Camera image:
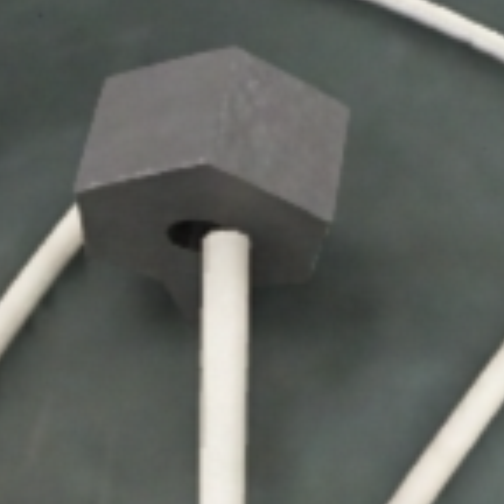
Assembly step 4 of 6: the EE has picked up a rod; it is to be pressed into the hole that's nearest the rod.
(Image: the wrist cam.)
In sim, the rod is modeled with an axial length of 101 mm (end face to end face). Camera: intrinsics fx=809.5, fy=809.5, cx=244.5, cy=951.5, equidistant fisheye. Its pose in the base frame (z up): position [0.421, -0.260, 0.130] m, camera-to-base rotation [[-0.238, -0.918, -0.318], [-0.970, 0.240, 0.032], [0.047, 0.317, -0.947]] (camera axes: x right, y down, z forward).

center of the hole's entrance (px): [199, 236]
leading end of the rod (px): [226, 239]
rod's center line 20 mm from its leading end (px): [223, 382]
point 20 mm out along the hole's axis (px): [174, 366]
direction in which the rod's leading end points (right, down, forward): [0.02, -0.90, -0.43]
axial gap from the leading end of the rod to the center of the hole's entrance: 2.0 mm
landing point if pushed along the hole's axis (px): [229, 227]
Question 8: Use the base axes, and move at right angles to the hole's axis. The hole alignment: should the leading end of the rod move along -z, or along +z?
-z
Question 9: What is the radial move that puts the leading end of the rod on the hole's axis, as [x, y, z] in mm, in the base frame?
[1.3, 3.4, -3.1]
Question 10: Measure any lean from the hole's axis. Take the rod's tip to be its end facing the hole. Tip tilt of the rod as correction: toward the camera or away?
As correction, the tip should be tilted 7° away from the camera.
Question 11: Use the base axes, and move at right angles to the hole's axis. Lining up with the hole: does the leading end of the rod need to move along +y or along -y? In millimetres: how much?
+y, 3.4 mm
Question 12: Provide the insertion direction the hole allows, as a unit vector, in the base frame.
[0.93, -0.37, 0.00]
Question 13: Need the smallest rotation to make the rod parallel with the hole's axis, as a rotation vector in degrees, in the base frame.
[3, 7, -7]
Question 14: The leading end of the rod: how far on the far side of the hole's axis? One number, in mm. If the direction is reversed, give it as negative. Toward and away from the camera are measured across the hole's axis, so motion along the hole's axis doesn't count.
-3.4
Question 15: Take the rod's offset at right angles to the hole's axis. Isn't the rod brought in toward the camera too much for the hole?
Yes
